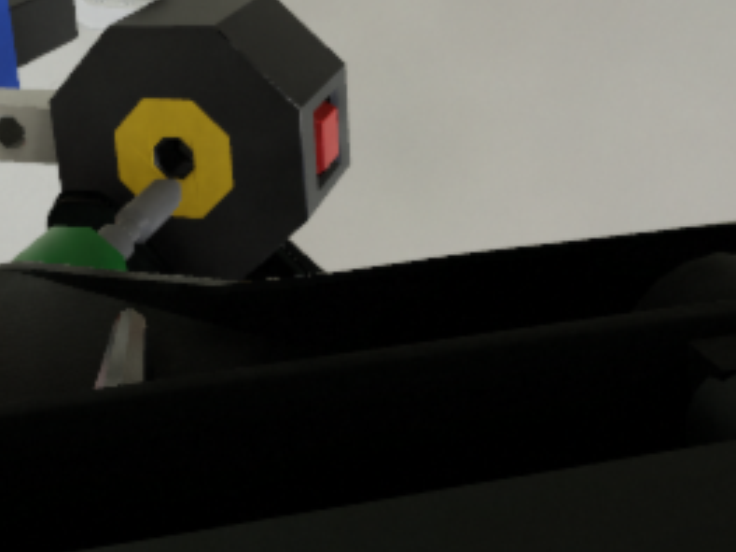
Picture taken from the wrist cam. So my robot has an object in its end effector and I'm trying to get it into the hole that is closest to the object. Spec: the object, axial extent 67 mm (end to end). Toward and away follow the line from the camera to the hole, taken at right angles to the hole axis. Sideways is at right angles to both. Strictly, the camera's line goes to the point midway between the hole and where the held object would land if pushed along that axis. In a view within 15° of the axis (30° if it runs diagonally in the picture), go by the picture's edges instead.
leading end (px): (173, 186)
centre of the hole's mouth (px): (172, 158)
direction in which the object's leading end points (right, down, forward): [0.43, -0.35, 0.83]
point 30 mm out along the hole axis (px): (95, 226)
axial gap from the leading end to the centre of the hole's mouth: 11.5 mm
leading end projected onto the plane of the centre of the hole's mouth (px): (199, 162)
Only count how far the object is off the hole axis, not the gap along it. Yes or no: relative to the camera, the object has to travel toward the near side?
No
